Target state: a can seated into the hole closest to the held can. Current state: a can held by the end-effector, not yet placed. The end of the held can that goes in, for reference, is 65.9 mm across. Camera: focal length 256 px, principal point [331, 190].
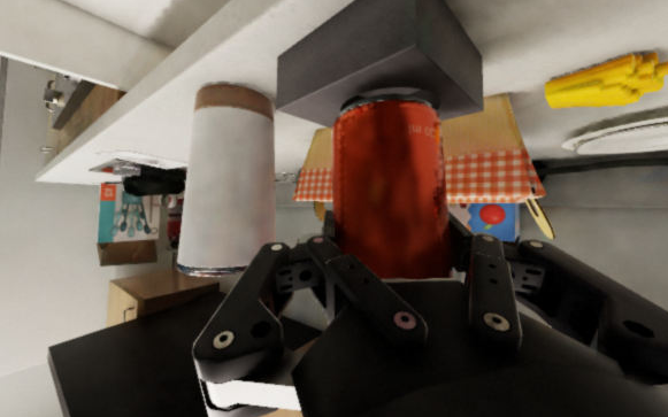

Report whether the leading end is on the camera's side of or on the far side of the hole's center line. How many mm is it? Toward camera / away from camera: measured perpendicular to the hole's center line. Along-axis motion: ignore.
18.3 mm to the camera's side
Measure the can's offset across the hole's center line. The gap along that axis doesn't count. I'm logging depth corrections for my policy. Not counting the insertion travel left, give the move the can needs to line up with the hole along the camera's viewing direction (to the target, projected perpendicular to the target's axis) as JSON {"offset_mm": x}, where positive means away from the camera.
{"offset_mm": 18.3}
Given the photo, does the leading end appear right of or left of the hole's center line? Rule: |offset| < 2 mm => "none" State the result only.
Left
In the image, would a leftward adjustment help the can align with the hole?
No
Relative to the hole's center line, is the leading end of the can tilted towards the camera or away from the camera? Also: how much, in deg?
4 degrees away
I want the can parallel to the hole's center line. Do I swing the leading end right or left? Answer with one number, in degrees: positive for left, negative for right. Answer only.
-3
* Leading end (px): [383, 114]
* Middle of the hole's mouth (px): [388, 110]
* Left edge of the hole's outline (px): [341, 113]
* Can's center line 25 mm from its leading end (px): [385, 152]
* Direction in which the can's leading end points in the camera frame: [-0.02, -0.99, 0.15]
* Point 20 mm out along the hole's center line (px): [388, 138]
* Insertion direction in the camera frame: [0.01, -1.00, 0.07]
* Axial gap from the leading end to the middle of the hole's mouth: 9.6 mm
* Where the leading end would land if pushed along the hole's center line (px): [383, 99]
